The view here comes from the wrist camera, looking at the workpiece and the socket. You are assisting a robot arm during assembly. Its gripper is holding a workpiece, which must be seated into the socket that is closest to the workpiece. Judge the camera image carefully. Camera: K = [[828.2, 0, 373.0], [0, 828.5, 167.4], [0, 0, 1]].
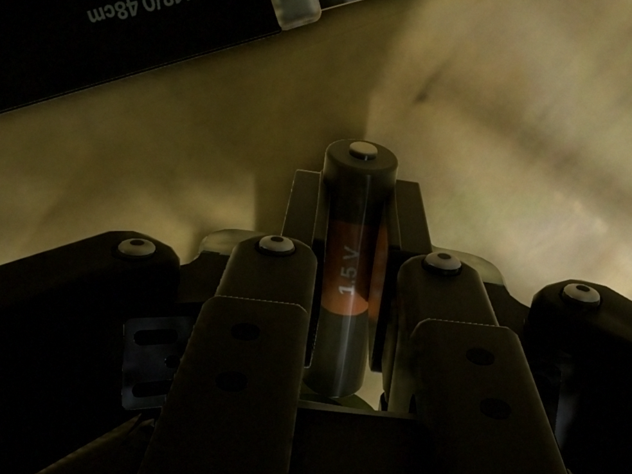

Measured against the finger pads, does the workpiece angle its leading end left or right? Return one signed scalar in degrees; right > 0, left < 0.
-1

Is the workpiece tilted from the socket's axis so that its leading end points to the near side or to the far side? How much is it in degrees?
8° to the far side

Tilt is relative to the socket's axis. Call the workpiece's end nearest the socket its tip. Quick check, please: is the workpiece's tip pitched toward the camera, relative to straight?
No

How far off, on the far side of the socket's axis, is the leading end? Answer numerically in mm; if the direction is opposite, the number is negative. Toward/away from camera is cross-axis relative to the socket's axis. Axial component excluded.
8

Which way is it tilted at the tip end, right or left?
right

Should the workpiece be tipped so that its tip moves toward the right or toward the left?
Its tip should move toward the left.
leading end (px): (331,378)
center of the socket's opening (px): (321,419)
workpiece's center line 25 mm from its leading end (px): (349,273)
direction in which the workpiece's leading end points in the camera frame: [-0.16, 0.90, 0.41]
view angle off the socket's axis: 56°
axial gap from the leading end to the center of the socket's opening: 5 mm
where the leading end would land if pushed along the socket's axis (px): (324,397)
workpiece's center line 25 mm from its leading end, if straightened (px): (368,270)
